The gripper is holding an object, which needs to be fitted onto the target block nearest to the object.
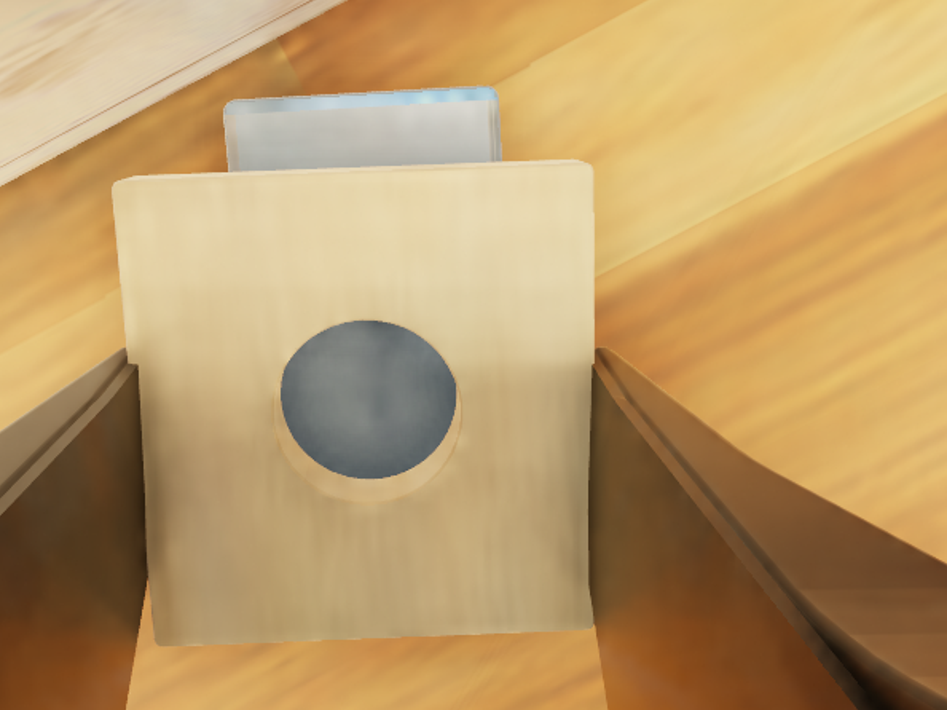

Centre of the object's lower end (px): [367, 395]
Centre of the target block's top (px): [380, 375]
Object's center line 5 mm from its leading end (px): [366, 406]
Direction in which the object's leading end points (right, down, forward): [-0.06, -0.24, 0.97]
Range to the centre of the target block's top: 14.6 cm

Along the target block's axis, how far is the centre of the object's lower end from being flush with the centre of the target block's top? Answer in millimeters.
Hard to tell from nearly end-on: probably 10 to 25 mm. A side view would help.
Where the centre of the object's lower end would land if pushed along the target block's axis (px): [371, 372]
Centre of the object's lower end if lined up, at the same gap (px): [376, 398]
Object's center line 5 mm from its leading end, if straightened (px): [365, 404]

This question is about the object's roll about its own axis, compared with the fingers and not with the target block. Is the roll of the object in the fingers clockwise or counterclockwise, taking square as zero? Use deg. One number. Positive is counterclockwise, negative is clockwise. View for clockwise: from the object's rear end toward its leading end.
+2

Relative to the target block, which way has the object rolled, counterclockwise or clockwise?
Clockwise

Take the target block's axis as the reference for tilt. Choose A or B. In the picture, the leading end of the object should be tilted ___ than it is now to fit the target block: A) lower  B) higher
A

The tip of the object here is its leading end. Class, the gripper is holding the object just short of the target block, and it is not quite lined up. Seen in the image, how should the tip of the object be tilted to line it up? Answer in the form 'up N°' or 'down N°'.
down 2°

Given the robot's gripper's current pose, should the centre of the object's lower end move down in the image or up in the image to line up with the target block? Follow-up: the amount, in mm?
0 mm

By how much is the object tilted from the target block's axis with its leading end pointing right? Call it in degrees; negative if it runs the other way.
-1
